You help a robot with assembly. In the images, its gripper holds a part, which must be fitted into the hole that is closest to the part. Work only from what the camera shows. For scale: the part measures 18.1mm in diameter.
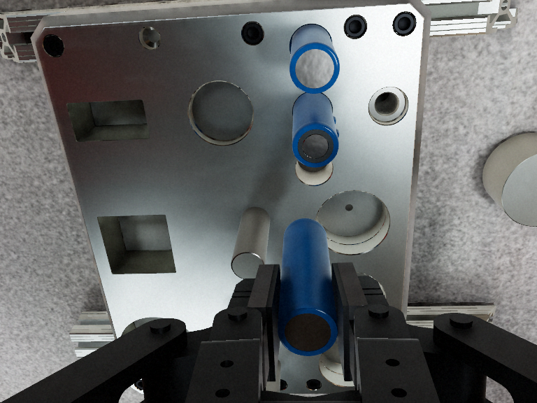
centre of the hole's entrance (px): x=314, y=168
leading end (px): x=305, y=236
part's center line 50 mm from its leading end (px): x=306, y=306
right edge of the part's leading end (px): x=326, y=235
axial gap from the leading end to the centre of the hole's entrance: 0.0491 m
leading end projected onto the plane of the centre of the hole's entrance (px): x=303, y=187

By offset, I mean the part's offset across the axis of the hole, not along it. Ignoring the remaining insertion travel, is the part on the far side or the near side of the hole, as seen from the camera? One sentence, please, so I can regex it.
It is on the far side.

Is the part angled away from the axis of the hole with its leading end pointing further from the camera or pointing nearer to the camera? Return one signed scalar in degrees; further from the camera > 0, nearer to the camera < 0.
5

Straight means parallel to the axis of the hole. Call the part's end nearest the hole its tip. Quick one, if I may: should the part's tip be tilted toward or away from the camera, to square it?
Toward
